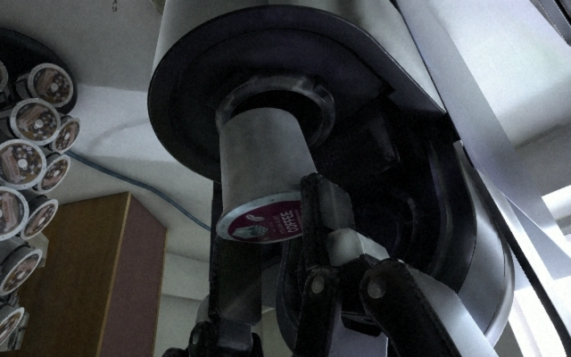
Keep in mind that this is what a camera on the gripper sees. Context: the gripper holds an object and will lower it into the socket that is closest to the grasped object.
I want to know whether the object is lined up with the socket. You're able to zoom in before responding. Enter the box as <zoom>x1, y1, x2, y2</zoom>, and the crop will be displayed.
<zoom>160, 30, 390, 260</zoom>
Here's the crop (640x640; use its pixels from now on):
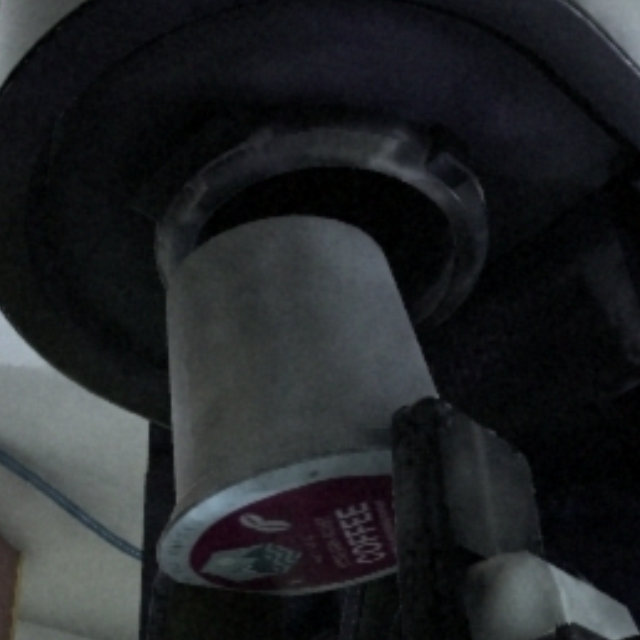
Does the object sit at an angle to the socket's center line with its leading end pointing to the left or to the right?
Left
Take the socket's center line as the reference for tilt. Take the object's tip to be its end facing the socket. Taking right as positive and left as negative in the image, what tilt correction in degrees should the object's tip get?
7°
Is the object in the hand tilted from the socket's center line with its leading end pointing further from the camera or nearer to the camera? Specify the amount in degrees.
Nearer, 7°
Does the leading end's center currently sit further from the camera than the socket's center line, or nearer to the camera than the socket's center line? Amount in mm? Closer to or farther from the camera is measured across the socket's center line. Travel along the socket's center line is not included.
Nearer, 2.6 mm
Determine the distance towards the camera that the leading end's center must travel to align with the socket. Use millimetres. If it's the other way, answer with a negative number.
-2.6
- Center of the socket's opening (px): [325, 271]
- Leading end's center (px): [277, 287]
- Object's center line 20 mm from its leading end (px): [299, 389]
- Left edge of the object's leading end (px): [166, 306]
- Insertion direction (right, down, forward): [-0.08, -0.81, 0.58]
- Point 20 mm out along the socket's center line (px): [333, 363]
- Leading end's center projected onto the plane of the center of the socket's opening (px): [276, 264]
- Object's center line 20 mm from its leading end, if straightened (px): [283, 383]
